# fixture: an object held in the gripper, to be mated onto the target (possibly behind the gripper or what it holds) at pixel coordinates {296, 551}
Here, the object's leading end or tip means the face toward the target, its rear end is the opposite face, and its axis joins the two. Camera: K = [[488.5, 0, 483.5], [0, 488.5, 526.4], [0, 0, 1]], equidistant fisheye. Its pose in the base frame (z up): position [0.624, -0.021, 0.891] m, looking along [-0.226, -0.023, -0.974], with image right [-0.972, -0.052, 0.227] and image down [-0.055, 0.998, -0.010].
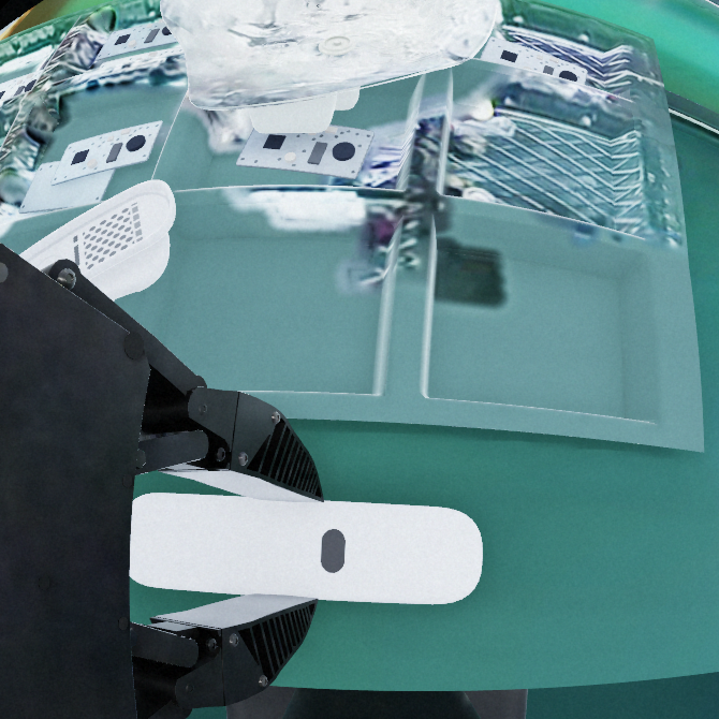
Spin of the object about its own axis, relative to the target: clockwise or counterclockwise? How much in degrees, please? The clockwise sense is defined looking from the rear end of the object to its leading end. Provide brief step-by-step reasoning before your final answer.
Across its leading end, its midline runs from (288, 597) to (292, 499)
Matched to the target, that would run from (288, 597) to (292, 499)
So it's rolled about 0°
So: 0°

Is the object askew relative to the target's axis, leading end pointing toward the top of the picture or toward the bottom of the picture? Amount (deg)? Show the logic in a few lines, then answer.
Leading end at (289, 548)
10 mm back along its center line: (285, 548)
If it were straight, that would be at (285, 549)
The difference has a component of 0.6 px toward the top of the picture
At about 2.67 px/mm, that's 0.6 / 2.67 = 0.2 mm
Its rear end leans asin(0.2 / 10) = 1° that way, so its leading end points toward the bottom of the picture
So: Down, 1°

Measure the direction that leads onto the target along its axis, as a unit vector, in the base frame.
[0.00, 0.00, -1.00]

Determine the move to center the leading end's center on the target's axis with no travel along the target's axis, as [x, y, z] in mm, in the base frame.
[-2.5, 1.3, 0.0]
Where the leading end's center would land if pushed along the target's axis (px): (290, 548)
